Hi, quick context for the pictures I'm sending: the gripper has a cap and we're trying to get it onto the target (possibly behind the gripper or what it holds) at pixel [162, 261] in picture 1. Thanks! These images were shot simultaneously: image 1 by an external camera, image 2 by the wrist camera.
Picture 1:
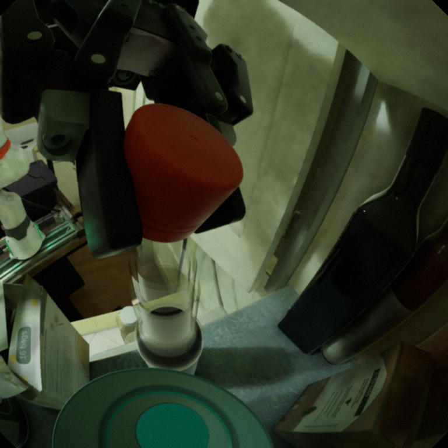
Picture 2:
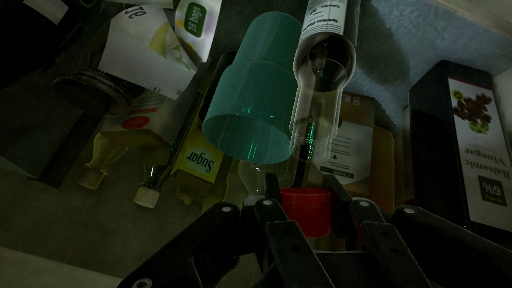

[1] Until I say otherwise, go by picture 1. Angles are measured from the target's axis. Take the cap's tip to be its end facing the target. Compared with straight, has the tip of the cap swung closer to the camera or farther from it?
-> farther
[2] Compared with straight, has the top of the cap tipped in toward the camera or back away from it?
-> It has tipped 17 degrees in toward the camera.
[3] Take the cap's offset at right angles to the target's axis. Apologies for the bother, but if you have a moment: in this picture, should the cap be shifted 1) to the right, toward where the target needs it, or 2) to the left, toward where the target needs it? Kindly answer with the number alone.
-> 1
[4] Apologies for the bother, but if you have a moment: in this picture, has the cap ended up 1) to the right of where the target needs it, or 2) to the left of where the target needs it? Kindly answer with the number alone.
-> 2
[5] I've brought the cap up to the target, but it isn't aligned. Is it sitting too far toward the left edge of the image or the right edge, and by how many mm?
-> The left edge, 1.8 mm
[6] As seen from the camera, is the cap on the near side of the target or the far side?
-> far
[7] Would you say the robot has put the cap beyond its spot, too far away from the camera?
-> Yes
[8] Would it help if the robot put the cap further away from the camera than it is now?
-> No
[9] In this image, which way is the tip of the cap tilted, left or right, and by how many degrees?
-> Left, 23 degrees
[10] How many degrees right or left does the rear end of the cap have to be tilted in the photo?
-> 23° left.
